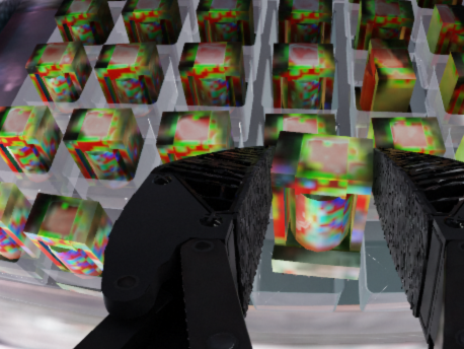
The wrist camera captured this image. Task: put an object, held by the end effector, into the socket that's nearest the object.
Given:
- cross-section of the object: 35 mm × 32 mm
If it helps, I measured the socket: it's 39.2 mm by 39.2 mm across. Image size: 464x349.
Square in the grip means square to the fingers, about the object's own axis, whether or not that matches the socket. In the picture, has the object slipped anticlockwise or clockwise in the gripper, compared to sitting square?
clockwise

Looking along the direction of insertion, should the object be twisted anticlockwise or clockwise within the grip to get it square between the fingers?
anticlockwise

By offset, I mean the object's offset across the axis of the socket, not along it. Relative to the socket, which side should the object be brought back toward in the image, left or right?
Left

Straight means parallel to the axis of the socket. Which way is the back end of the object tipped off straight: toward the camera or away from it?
The back end is tipped away from the camera.

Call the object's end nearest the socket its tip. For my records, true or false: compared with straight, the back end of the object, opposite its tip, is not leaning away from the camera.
False

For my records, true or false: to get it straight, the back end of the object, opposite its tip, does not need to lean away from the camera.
True

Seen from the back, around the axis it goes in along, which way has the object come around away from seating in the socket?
Clockwise

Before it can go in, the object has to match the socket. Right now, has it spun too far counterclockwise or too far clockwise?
clockwise

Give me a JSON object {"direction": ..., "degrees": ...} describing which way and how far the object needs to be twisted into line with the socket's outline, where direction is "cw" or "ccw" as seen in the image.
{"direction": "ccw", "degrees": 6}
